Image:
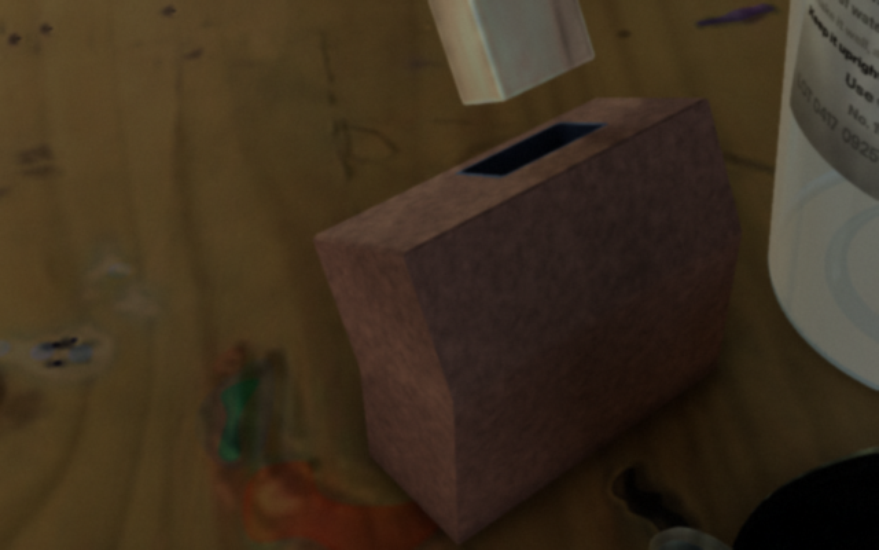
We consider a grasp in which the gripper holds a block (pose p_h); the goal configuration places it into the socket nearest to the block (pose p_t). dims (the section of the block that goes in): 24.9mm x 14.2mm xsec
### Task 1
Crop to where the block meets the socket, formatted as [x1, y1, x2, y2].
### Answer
[350, 0, 680, 330]
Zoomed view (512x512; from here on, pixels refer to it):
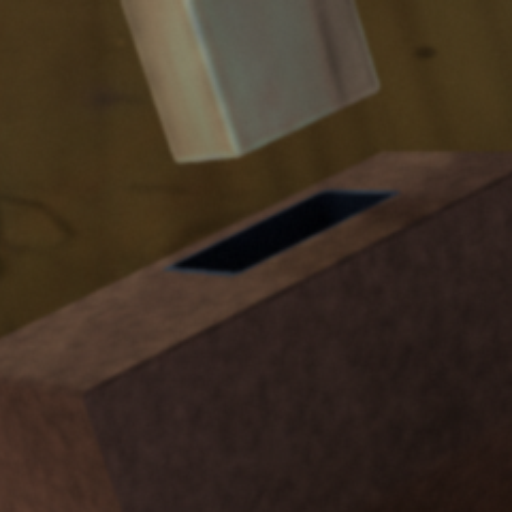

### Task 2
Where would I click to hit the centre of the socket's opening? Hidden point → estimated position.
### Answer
[281, 230]

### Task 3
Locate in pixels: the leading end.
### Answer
[278, 127]

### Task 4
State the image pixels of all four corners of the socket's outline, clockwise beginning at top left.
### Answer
[170, 266], [321, 192], [394, 194], [238, 272]

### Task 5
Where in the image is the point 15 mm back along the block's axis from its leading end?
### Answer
[242, 14]

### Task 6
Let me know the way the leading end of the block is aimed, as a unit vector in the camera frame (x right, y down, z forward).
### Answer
[0.32, 0.91, 0.27]

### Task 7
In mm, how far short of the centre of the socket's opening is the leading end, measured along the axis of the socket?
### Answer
13.9 mm

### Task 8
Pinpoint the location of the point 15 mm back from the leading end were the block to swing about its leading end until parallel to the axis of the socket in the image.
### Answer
[245, 14]

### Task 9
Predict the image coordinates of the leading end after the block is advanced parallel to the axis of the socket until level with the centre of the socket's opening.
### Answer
[309, 229]

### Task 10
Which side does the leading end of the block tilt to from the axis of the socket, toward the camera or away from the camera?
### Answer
toward

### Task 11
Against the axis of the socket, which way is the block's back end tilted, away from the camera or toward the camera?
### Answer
away

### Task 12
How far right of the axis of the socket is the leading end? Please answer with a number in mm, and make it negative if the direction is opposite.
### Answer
3.5

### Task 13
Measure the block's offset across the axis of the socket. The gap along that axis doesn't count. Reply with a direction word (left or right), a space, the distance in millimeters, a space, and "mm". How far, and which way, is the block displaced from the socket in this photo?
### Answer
right 3.5 mm

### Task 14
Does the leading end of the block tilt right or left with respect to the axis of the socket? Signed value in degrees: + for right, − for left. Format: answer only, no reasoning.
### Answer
1

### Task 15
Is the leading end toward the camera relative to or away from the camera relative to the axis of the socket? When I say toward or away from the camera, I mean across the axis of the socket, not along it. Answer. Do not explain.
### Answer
toward

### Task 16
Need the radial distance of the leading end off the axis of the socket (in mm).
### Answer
5.0 mm
